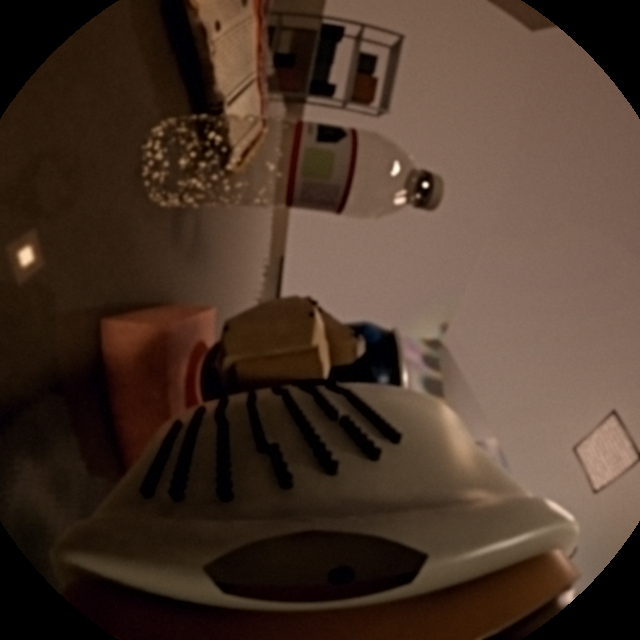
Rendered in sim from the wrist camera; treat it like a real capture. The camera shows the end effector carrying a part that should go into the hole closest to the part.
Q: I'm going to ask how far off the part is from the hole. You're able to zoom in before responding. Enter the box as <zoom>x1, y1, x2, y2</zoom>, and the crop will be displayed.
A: <zoom>90, 150, 470, 530</zoom>
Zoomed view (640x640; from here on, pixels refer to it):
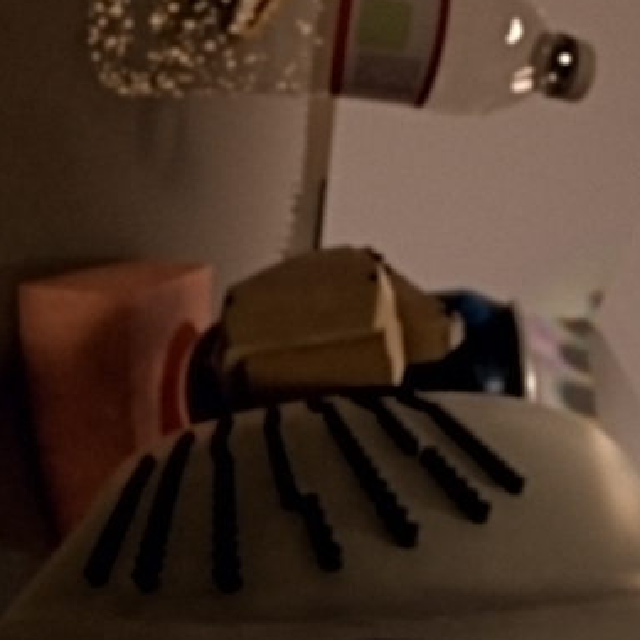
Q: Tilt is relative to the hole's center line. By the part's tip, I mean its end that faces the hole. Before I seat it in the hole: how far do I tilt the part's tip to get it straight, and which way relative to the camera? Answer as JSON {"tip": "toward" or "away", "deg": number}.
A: {"tip": "toward", "deg": 24}
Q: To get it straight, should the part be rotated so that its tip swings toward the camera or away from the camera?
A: Toward the camera
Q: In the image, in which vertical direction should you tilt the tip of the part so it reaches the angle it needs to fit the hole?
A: Up
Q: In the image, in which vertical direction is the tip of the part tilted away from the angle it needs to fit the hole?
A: Down
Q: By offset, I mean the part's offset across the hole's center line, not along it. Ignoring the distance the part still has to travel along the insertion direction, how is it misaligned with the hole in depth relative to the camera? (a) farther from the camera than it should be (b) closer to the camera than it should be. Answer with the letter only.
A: b
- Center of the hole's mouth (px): [184, 395]
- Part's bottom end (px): [218, 394]
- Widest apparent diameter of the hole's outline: 151 px
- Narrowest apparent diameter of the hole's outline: 43 px
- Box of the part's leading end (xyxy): [176, 330, 251, 458]
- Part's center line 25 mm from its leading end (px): [269, 393]
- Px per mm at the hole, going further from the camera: 0.6
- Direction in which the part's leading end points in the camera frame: [-0.97, 0.12, 0.23]
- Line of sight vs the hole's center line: 74 degrees
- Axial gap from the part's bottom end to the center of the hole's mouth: 1.9 cm
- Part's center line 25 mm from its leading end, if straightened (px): [276, 399]
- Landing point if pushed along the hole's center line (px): [177, 389]
